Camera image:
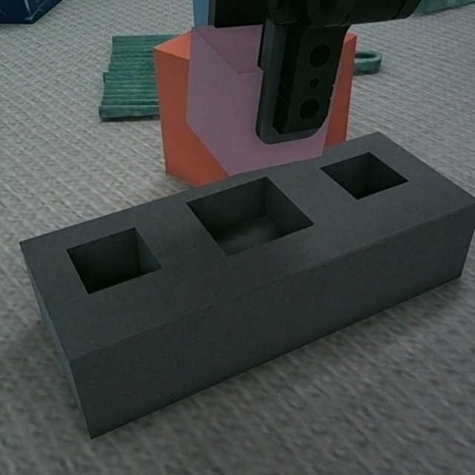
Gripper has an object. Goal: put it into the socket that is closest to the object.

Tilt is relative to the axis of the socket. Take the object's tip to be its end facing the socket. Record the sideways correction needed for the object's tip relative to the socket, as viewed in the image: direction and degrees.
Right, 6.2°
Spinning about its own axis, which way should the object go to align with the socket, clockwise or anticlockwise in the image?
It should go anticlockwise.
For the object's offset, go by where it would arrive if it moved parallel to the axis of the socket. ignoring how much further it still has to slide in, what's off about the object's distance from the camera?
it's too close
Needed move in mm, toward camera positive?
-4 mm
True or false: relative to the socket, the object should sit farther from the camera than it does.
True
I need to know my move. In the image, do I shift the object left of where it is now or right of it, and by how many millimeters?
Left of it, 2 mm
